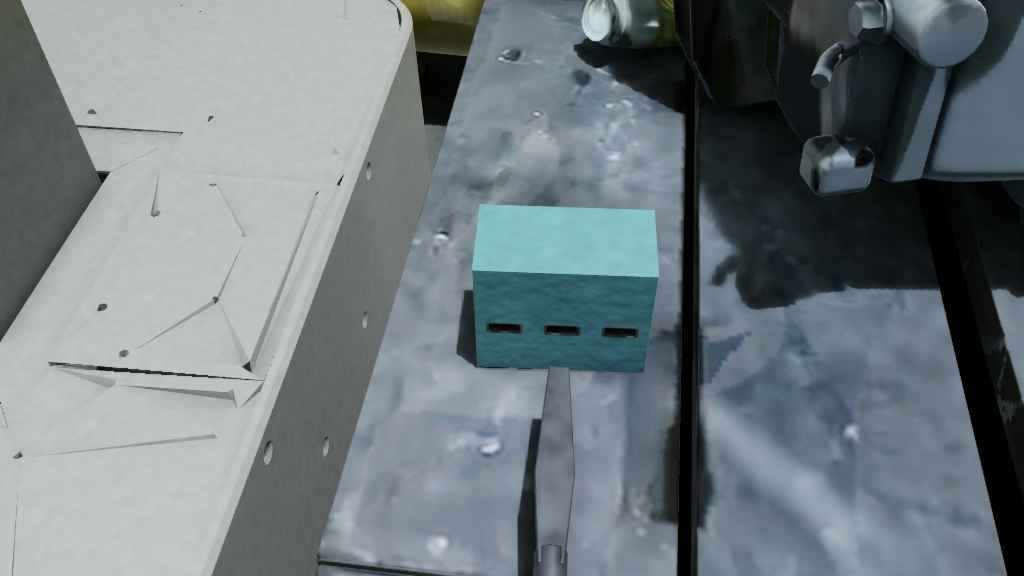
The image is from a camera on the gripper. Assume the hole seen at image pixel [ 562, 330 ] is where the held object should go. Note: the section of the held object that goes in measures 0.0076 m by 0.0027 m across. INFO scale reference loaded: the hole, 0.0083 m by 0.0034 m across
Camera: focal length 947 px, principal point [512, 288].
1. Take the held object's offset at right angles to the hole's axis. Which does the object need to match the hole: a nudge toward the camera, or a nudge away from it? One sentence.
It needs a nudge away from the camera.

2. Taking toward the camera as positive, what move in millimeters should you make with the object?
-8.6 mm

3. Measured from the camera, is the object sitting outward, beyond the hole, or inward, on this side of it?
Inward
